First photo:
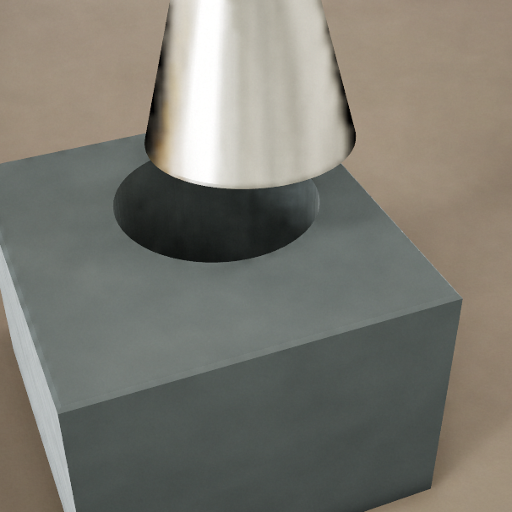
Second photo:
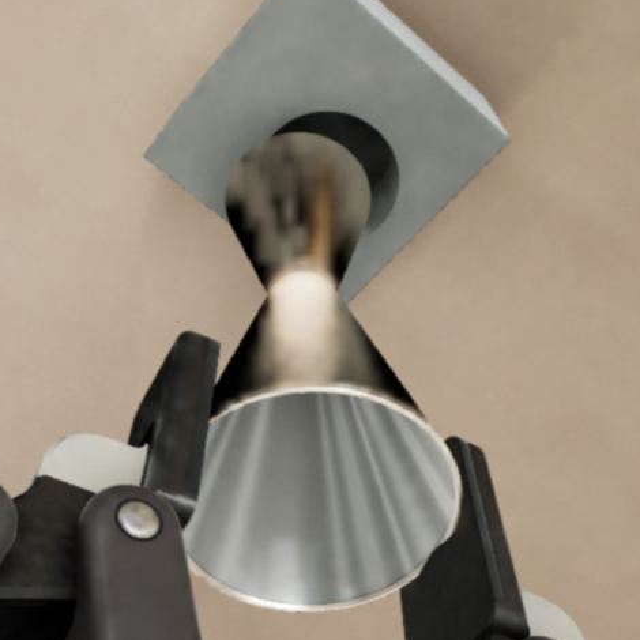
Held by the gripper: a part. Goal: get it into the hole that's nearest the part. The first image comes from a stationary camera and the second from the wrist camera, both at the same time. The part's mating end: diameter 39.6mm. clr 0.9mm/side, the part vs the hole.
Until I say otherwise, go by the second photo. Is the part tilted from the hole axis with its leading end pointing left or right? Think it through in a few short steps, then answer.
Leading end at (298,200)
50 mm back along its center line: (302,294)
If it were straight, that would be at (287,280)
The difference has a component of 16.6 px right
At about 4.55 px/mm, that's 16.6 / 4.55 = 3.6 mm
Its back end leans asin(3.6 / 50) = 4° that way, so its leading end points left
Answer: Left
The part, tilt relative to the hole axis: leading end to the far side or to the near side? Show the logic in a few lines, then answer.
If it were straight, the part would be seen about 21° from end-on
It's seen about 24° from end-on
Its back end leans 24 - 21 = 3° to the far side, so its leading end points to the near side
Answer: Near side
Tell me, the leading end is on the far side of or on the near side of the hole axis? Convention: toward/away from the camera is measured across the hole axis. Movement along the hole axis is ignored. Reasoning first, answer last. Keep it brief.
The second photo: leading end at (298,200), hole at (327,181)
The first photo: leading end at (250,139), hole at (216,199)
Let g be the gap along the axis, d the offset away from the second photo's camera, and s the offset to the right in the second photo
s ≈ -7.6 mm
In the second photo it looks 5.6 mm out along the axis: 0.33 g + 0.94 d + 0.04 s = 5.6
In the first photo it looks 10.9 mm out along the axis: 0.83 g + 0.46 d + 0.32 s = 10.9
Solving: g = 15.6 mm, d = 0.8 mm
Answer: Far side
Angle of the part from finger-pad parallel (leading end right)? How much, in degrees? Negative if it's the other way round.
0
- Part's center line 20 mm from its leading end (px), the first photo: (246,36)
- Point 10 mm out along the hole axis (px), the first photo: (215,156)
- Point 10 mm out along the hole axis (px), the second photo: (326,193)
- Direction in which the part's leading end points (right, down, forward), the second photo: [-0.03, -0.47, 0.88]
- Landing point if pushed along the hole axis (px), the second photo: (300,181)
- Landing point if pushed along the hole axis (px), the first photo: (250,208)
